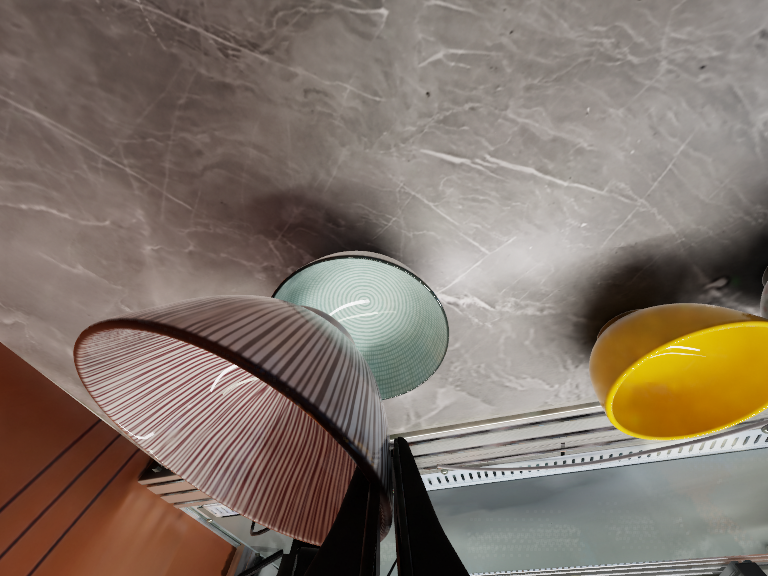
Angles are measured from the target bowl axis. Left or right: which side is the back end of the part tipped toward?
Left

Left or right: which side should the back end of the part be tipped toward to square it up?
Right

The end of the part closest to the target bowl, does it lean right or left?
It leans right.

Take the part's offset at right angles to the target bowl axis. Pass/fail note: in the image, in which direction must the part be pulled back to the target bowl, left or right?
Right

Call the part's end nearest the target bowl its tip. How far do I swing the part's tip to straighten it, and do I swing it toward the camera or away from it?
5.7°, away from the camera

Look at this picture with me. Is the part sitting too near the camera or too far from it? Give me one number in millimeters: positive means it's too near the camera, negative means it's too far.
+7 mm

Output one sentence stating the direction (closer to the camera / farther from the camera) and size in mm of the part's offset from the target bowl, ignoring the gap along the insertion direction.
The part is 7 mm closer to the camera.

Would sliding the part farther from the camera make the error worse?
No
